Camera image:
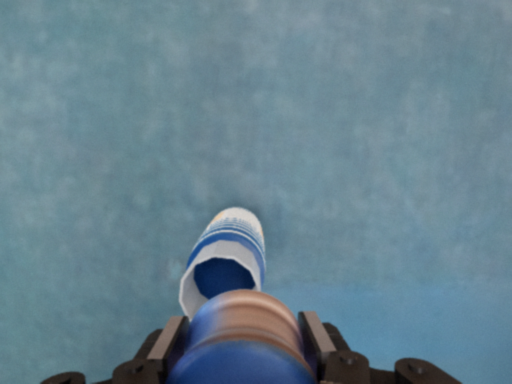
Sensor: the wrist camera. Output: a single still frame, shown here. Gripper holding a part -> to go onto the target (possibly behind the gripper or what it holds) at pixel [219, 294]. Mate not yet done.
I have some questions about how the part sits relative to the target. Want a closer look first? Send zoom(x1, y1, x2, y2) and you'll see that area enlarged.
zoom(150, 144, 390, 384)
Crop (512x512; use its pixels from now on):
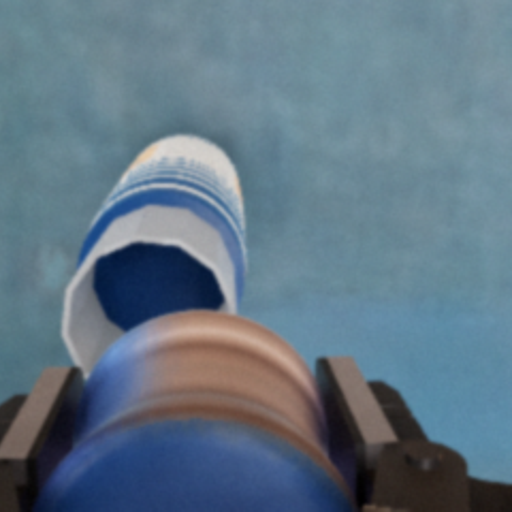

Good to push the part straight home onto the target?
Not yet. Swing the part's rear end 5 deg toward the camera, pivoting on its leading end. Shift the part 14 mm left and 7 mm toward the camera. Then push it straight on.

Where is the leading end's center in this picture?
(201, 427)

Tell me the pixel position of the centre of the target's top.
(149, 321)

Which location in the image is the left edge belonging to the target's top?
(61, 308)

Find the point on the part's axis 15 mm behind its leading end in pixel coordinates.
(199, 479)

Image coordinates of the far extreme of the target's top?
(136, 405)

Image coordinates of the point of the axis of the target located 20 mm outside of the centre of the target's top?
(140, 356)

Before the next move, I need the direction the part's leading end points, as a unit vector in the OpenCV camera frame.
[-0.01, -0.15, 0.99]

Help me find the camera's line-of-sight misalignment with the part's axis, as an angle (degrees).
32

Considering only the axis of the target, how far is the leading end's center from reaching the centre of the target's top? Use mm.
33 mm

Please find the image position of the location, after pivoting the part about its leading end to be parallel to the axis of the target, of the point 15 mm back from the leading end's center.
(199, 471)

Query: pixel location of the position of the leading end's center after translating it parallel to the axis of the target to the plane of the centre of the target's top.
(205, 357)

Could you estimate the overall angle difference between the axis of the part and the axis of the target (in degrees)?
5
